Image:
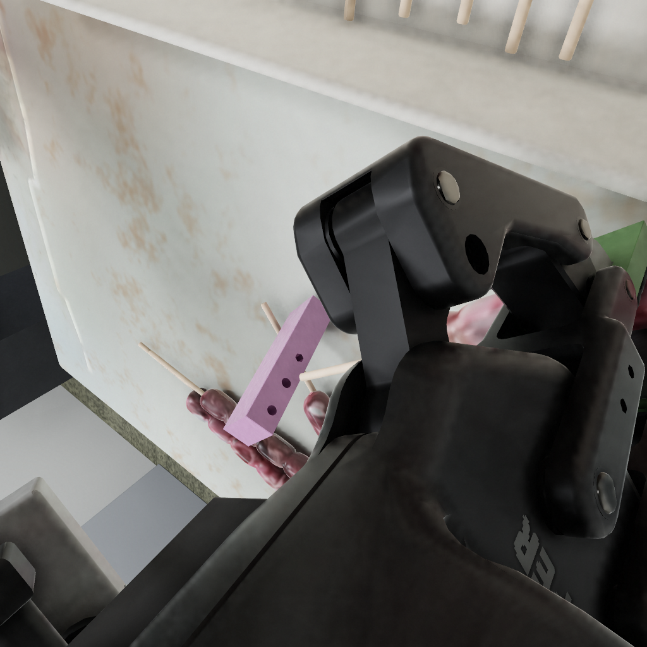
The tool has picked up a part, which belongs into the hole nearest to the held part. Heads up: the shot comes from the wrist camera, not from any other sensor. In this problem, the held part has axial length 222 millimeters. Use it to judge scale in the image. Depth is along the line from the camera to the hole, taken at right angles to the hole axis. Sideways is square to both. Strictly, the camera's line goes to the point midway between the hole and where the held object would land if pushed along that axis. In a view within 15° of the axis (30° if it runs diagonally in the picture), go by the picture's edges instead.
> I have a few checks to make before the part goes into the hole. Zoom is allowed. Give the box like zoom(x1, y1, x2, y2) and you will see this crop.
zoom(250, 320, 350, 420)
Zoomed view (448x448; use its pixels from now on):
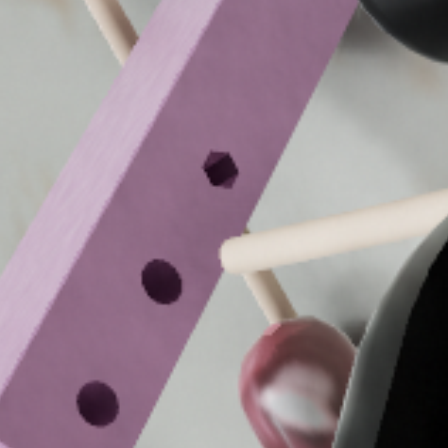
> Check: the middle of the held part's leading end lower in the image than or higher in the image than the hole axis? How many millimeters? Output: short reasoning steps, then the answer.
Leading end at (231, 257), hole at (161, 281)
Gap along the axis ≈ 15.1 mm
Pushed straight in, it lands at (165, 295)
Its miss has a component of 13.7 px down in the image
Scale that way ≈ 8.5 px/mm
Offset = 13.7 / 8.5 = 1.6 mm
Answer: Lower, 1.6 mm
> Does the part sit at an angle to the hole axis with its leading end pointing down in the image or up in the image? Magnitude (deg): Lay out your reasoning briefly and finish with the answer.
Leading end at (231, 257)
20 mm back along its center line: (347, 228)
If it were straight, that would be at (328, 201)
The difference has a component of 33.2 px down in the image
At about 9.42 px/mm, that's 33.2 / 9.42 = 3.5 mm
Its rear end leans asin(3.5 / 20) = 10° that way, so its leading end points up in the image
Answer: Up, 10°
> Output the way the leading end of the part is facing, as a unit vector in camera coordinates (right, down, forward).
[-0.65, 0.23, 0.73]
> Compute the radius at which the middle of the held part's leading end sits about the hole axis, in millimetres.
1.7 mm
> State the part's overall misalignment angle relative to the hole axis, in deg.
10°
